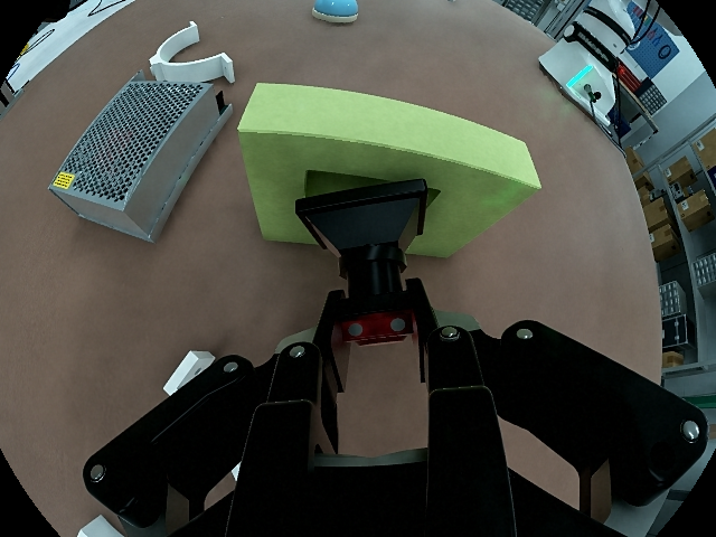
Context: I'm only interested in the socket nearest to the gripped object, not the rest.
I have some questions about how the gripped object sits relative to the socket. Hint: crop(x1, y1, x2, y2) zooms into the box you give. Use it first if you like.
crop(210, 120, 480, 390)
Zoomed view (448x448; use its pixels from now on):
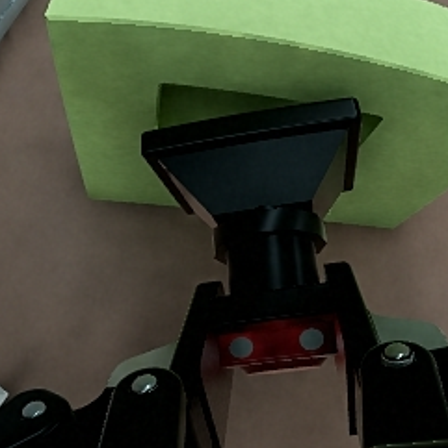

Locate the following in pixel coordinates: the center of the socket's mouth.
(256,144)

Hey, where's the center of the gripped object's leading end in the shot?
(257,151)

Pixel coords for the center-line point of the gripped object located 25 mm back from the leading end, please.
(268,239)

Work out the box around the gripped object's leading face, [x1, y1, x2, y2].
[139, 93, 357, 196]

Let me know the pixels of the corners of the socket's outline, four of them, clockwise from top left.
(157,82), (385,117), (323,189), (153,170)

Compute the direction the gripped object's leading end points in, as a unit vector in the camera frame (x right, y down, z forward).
[-0.10, -0.94, 0.32]

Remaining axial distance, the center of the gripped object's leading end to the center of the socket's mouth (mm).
4.1 mm

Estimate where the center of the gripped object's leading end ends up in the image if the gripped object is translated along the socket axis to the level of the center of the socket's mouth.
(257,138)

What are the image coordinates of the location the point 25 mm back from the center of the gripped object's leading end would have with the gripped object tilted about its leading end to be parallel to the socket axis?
(256,239)

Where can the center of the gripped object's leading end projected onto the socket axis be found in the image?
(256,156)

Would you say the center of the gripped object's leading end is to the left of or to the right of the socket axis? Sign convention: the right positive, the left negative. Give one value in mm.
0.3

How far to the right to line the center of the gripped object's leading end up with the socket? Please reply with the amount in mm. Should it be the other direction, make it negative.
-0.3

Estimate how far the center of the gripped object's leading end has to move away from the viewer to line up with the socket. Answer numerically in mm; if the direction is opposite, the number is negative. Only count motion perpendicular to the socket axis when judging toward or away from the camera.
3.0

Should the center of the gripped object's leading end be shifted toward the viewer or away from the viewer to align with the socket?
Away

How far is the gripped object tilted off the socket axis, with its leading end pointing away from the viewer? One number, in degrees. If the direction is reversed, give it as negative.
0.1

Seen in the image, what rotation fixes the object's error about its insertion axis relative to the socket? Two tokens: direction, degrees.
clockwise 20.7

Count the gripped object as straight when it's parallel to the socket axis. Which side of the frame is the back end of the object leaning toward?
Right

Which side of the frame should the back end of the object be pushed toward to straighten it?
Left
